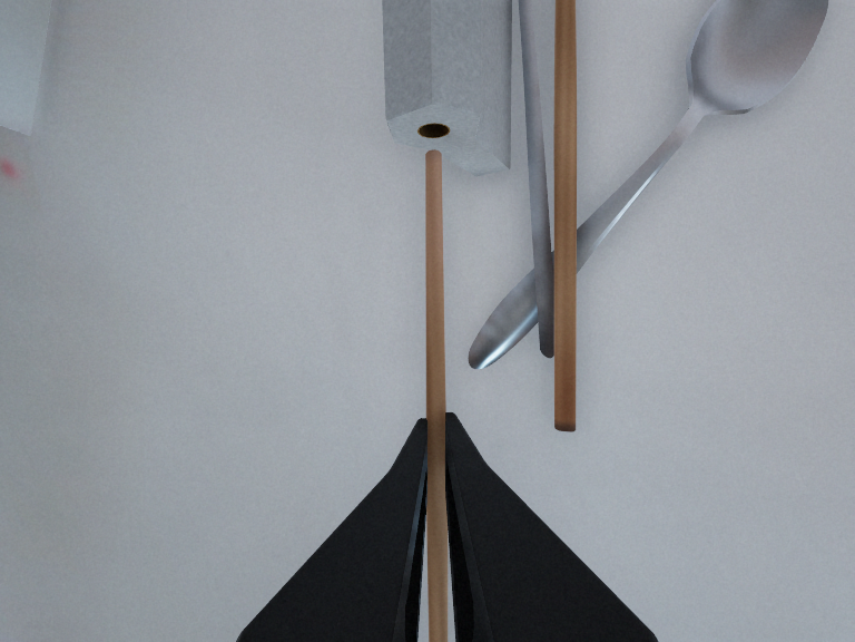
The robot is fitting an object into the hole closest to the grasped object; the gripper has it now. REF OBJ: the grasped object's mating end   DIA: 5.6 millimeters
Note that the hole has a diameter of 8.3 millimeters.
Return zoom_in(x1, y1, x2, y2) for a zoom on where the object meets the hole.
zoom_in(340, 100, 500, 260)
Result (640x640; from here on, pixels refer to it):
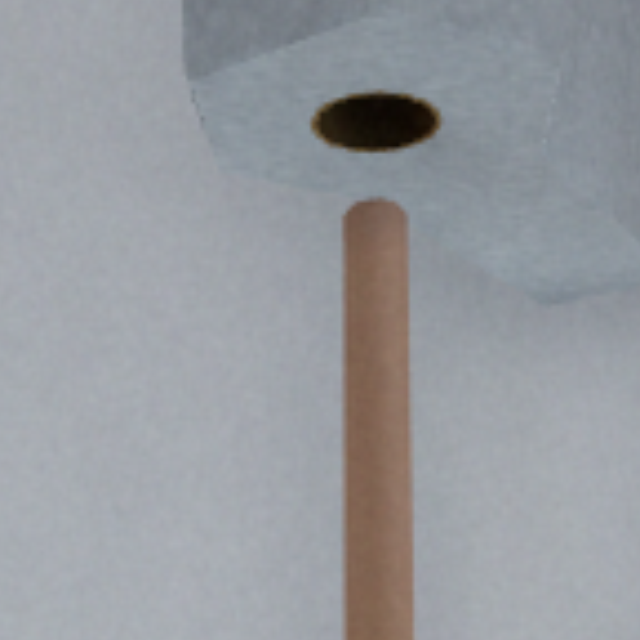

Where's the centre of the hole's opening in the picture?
(376, 123)

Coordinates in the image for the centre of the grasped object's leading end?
(375, 205)

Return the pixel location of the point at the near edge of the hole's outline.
(375, 94)

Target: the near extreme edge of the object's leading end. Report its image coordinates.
(374, 195)

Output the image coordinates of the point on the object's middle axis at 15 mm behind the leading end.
(377, 430)

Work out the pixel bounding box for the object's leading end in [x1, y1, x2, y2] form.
[342, 195, 407, 214]

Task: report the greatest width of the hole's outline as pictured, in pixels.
118

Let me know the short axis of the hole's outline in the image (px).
54

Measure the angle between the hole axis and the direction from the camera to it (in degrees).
67

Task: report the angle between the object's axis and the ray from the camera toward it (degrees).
75

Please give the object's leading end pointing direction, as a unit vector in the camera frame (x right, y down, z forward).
[-0.01, -0.98, -0.22]

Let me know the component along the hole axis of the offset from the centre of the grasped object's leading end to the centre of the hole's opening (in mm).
5

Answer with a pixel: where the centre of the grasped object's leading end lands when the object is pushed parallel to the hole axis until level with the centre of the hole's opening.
(374, 125)

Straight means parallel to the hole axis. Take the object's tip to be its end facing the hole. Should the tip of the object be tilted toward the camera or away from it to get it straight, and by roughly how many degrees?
Away from the camera, 6°

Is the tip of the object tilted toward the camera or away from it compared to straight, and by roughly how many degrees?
Toward the camera, 6°

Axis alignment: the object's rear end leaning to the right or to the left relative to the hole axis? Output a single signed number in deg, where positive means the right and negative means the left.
0
